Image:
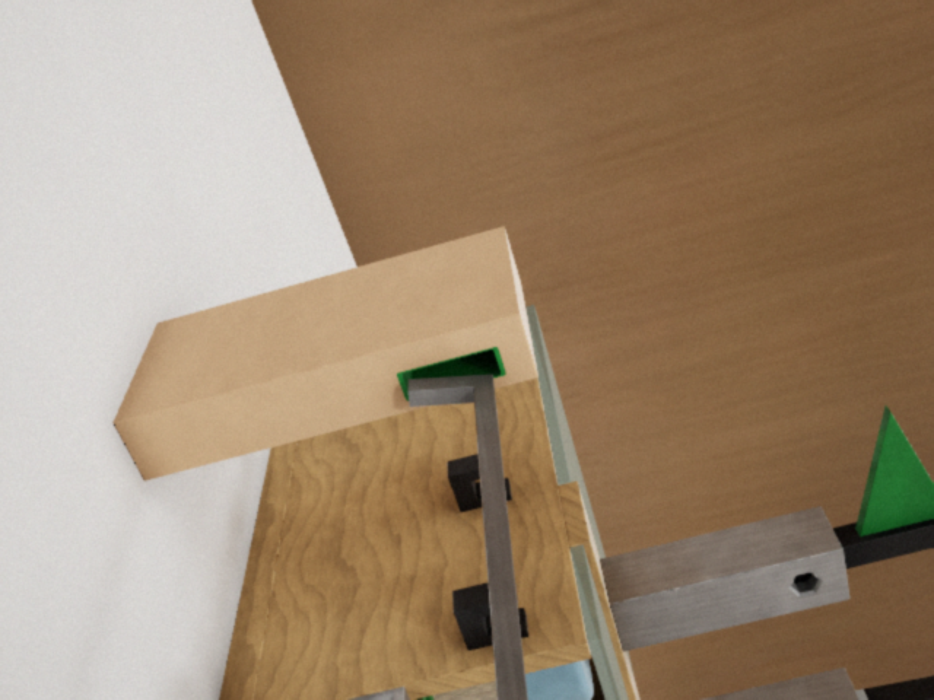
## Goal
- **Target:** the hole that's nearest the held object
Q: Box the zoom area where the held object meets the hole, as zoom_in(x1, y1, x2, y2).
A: zoom_in(290, 300, 620, 630)
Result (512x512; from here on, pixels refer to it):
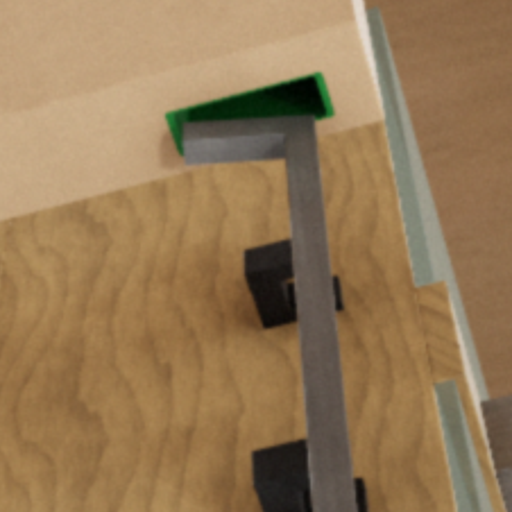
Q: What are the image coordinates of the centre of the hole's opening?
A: (250, 114)
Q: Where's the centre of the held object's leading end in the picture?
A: (249, 130)
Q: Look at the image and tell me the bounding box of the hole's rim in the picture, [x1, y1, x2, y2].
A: [172, 75, 327, 153]
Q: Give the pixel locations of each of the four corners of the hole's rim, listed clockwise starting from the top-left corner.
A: (172, 113), (314, 75), (327, 115), (186, 153)
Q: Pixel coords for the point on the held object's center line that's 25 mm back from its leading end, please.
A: (254, 230)
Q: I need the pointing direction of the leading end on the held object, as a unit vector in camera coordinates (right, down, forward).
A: [-0.04, -0.54, 0.84]
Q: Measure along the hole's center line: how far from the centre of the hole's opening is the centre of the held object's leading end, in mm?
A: 1.6 mm
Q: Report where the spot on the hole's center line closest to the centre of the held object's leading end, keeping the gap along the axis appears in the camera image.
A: (250, 119)
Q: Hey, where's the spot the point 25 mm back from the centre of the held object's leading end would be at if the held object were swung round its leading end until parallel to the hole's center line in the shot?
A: (254, 221)
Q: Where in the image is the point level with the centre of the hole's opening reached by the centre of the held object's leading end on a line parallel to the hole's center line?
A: (249, 125)
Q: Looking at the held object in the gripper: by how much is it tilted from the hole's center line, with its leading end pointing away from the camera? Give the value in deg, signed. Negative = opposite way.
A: -3
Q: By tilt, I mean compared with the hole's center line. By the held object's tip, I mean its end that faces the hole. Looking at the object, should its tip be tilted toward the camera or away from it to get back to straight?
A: away
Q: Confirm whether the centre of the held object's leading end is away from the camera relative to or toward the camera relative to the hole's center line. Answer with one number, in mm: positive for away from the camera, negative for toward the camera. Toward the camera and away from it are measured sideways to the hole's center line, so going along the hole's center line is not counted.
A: 2.0
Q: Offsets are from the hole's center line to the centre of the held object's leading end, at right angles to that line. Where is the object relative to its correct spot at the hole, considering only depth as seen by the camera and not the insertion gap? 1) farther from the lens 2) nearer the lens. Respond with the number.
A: 1
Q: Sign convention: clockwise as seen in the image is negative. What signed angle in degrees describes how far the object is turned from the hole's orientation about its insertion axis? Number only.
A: -13
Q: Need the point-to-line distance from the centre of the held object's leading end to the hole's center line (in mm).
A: 2.0
